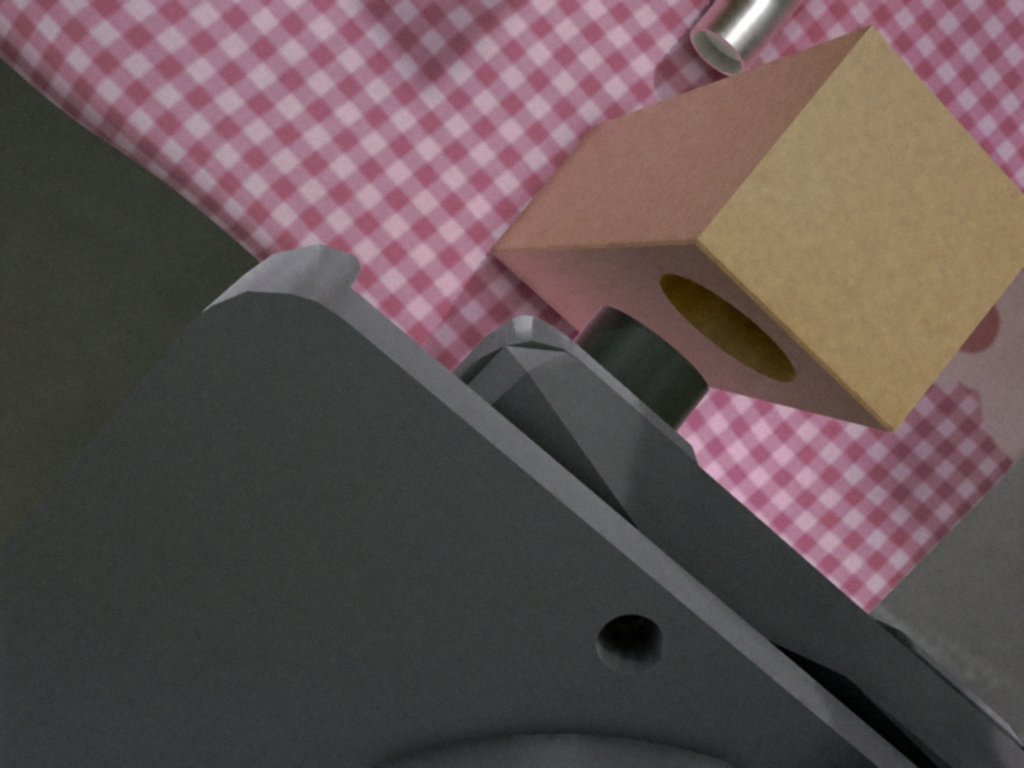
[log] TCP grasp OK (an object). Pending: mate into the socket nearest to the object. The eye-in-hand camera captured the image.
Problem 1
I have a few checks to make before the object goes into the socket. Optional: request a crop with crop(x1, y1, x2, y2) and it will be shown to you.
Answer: crop(530, 60, 930, 460)
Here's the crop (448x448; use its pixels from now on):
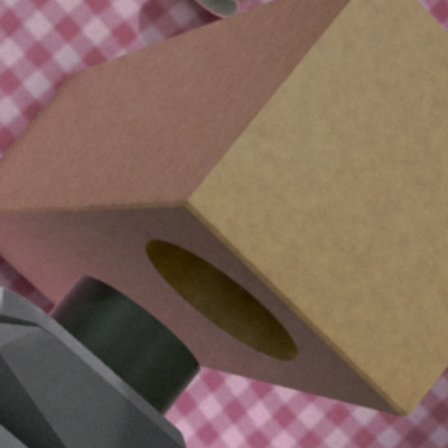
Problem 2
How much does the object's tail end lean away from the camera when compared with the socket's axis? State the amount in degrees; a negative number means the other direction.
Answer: 0
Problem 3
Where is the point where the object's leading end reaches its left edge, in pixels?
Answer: (78, 277)
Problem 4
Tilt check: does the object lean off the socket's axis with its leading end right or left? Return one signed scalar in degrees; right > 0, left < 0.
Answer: 0
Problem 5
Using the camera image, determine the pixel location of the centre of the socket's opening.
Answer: (219, 300)
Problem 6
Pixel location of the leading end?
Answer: (138, 324)
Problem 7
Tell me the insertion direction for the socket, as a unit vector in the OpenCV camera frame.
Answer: [0.63, -0.77, 0.09]
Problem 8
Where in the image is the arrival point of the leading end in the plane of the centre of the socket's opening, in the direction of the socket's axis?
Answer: (184, 268)
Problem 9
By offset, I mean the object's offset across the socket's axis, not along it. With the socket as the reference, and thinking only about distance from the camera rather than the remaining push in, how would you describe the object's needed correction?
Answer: Further from the camera
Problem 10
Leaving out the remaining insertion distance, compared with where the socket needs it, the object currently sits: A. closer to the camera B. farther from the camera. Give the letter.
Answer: A
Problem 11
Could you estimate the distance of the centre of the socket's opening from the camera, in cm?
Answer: 17.7 cm
